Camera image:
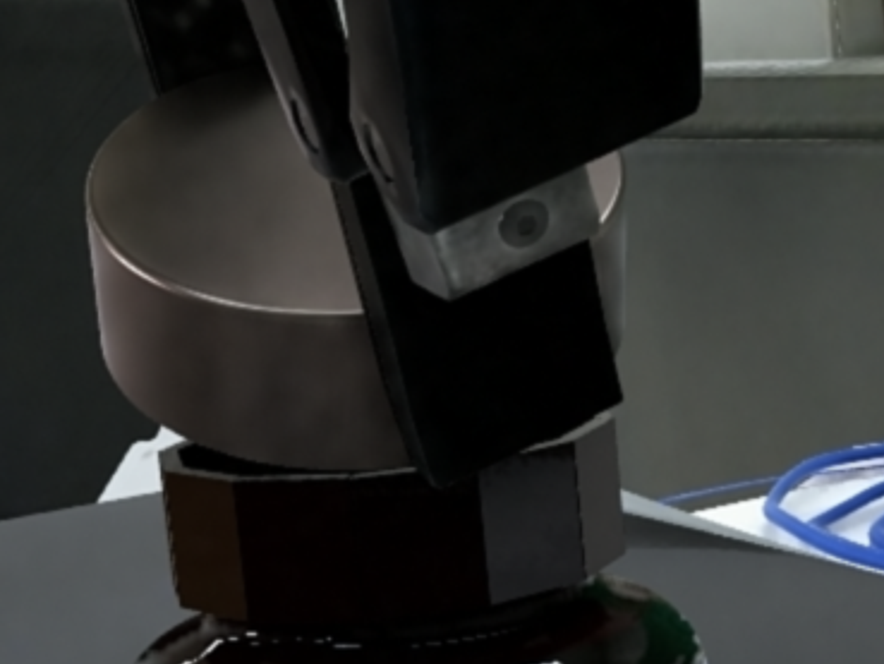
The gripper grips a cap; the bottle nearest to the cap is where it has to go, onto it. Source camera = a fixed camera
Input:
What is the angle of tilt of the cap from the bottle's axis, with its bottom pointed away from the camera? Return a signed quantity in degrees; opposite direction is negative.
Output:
25
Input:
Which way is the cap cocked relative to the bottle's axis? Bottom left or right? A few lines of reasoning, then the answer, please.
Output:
Bottom at [363, 322]
10 mm back along its center line: [359, 239]
If it were straight, that would be at [353, 226]
The difference has a component of 4.4 px right
At about 9.71 px/mm, that's 4.4 / 9.71 = 0.5 mm
Its rear end leans asin(0.5 / 10) = 3° that way, so its bottom points left
Answer: left
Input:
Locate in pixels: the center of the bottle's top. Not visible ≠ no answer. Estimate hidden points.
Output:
[384, 433]
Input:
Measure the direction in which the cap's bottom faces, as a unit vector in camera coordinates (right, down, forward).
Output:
[0.02, 0.80, 0.60]
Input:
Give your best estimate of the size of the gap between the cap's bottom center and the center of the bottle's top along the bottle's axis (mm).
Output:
11.9
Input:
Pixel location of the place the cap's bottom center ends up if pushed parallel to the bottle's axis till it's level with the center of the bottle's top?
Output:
[375, 434]
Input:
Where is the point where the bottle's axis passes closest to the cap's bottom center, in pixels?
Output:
[372, 321]
